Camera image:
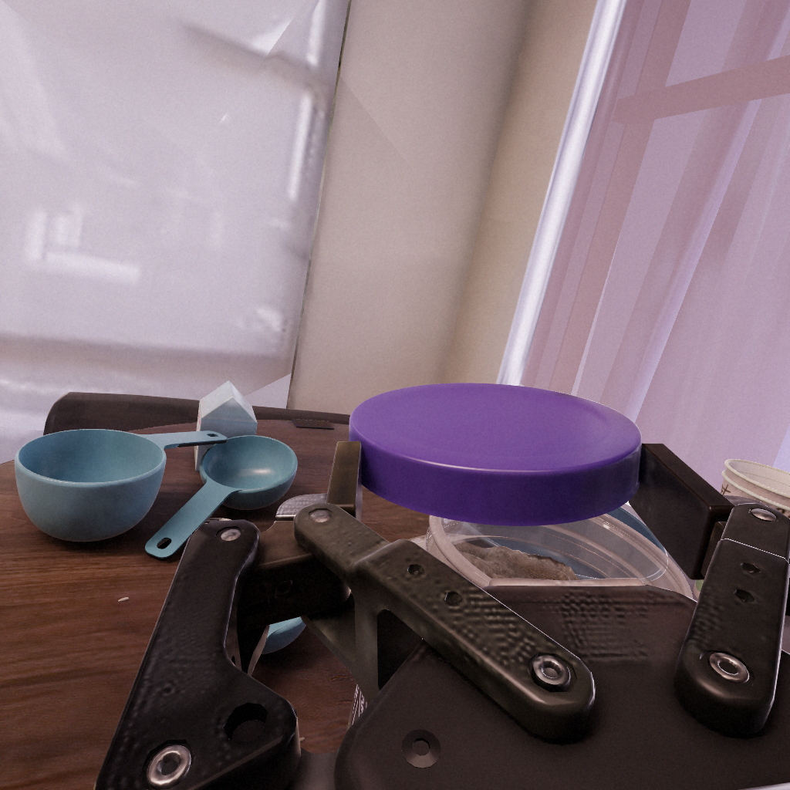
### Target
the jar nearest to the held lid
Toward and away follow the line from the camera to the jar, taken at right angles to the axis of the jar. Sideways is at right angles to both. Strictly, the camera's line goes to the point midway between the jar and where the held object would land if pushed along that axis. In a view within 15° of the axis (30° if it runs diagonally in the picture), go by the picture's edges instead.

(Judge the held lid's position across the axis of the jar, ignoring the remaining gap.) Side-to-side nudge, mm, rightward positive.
29.9 mm

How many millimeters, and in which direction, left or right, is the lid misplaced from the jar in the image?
29.9 mm, left

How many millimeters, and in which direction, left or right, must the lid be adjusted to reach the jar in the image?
29.9 mm, right

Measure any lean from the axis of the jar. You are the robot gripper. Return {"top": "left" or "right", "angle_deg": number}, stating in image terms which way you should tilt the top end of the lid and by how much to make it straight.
{"top": "right", "angle_deg": 11}

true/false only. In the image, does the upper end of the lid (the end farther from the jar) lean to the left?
true

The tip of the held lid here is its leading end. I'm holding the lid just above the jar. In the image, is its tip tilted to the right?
Yes
